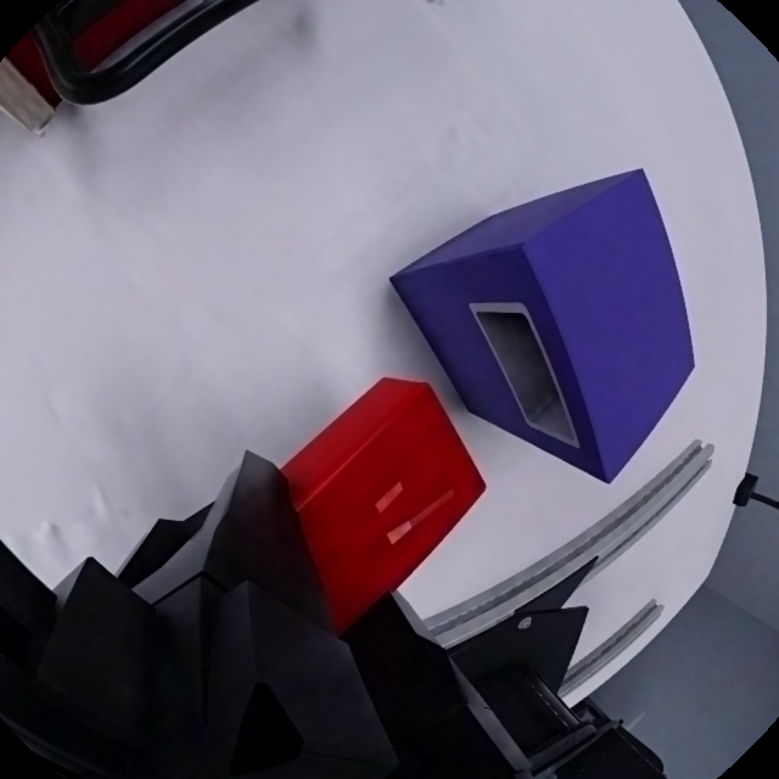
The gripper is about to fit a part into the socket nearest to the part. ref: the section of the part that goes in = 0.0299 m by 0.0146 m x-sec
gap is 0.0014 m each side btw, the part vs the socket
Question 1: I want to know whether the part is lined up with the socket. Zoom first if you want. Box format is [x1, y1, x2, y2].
[210, 210, 580, 580]
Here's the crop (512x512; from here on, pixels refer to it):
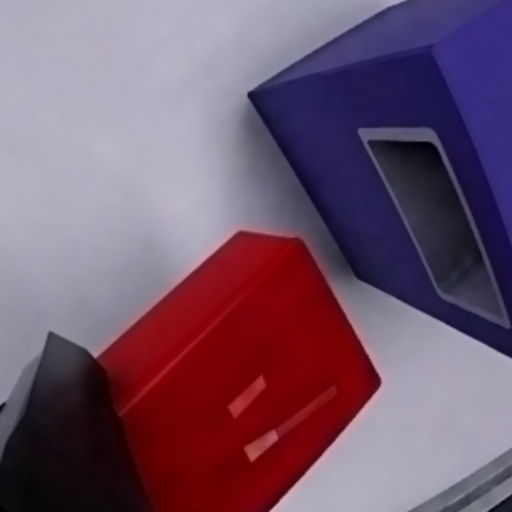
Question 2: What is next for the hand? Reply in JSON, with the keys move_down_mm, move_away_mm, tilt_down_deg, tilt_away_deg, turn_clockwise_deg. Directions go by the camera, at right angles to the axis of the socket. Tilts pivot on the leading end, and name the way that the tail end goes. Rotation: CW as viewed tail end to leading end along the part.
{"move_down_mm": 2.9, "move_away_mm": 0.2, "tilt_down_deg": -7, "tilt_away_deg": 13, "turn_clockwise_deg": -4}
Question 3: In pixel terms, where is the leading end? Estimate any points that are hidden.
[318, 306]
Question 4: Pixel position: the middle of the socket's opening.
[438, 229]
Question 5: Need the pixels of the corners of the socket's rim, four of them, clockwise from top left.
[365, 139], [434, 141], [504, 319], [439, 290]
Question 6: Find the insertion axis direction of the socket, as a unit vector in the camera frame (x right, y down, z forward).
[0.79, -0.60, 0.14]
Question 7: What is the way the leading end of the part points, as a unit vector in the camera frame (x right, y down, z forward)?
[0.70, -0.61, 0.37]
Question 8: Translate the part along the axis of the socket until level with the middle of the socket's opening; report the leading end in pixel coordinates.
[427, 215]
